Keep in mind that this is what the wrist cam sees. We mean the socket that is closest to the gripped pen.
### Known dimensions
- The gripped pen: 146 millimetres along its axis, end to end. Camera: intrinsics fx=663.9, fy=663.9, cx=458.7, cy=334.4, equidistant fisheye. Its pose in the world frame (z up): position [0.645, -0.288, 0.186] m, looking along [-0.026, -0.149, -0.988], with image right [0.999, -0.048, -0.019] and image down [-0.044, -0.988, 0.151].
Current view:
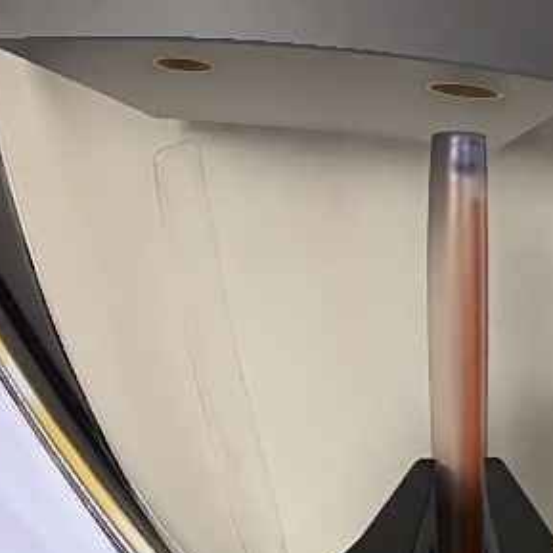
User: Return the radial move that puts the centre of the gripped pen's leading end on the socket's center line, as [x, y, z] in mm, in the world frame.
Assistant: [0.1, 0.0, 1.5]
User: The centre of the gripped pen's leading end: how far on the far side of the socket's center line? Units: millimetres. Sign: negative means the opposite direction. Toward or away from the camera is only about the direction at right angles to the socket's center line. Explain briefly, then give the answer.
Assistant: Leading end at x=458, y=135, socket at x=464, y=91
Gap along the axis ≈ 7.5 mm
Pushed straight in, it lands at x=464, y=93
Its miss has a component of 1.9 px further from the camera
Scale that way ≈ 1.22 px/mm
Offset = 1.9 / 1.22 = 1.6 mm
Final answer: 1.6
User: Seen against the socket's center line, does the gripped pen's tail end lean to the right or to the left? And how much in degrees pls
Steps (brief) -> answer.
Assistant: Leading end at x=458, y=135
50 mm back along its center line: x=459, y=428
If it were straight, that would be at x=424, y=422
The difference has a component of 35.4 px to the right
At about 5.74 px/mm, that's 35.4 / 5.74 = 6.2 mm
Its tail end leans asin(6.2 / 50) = 7° that way, so its leading end points to the left
Final answer: right, 7°
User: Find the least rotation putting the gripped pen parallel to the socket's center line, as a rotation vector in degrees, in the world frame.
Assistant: [3, -1, -7]
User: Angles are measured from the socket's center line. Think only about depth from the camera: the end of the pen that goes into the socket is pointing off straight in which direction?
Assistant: Away from the camera
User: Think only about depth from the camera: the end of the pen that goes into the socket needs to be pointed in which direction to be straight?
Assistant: Toward the camera
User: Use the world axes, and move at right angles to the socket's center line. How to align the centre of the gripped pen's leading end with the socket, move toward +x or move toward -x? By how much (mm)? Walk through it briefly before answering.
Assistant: Move to the right ≈ 0.1 mm, along [0.98, -0.17, -0.04]
Move further from the camera ≈ -1.5 mm, along [-0.04, 0.01, -1.00]
x: 0.1 × 0.98 + -1.5 × -0.04 = 0.2 mm
Final answer: +x, 0.2 mm
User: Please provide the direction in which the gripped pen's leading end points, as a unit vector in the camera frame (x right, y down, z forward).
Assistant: [0.00, -1.00, -0.09]
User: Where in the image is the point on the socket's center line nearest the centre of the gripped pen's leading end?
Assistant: x=459, y=134
